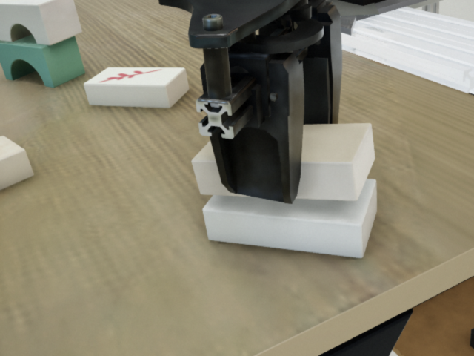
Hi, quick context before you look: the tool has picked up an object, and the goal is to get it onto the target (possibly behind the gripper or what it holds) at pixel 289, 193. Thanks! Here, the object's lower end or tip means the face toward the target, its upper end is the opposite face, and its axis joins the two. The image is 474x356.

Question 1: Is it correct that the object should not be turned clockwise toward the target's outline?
Yes
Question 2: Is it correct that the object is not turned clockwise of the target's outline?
No
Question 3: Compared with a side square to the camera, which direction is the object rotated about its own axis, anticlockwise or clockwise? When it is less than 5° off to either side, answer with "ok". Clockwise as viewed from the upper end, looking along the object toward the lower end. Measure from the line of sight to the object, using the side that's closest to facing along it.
Clockwise
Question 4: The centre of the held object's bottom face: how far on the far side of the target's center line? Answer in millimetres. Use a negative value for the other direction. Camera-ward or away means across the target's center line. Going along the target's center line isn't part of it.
0.4
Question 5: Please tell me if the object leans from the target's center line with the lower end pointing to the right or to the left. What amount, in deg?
Right, 4°
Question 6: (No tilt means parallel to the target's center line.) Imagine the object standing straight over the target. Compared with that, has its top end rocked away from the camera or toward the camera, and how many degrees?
Away from the camera, 2 degrees.
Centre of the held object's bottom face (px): (286, 177)
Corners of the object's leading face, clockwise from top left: (231, 157), (375, 158), (357, 202), (199, 195)
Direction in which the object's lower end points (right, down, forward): [0.21, 0.86, 0.46]
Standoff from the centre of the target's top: 7.0 mm
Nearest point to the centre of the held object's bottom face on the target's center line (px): (287, 177)
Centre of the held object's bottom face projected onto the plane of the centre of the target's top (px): (288, 193)
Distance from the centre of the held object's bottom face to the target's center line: 0.6 mm
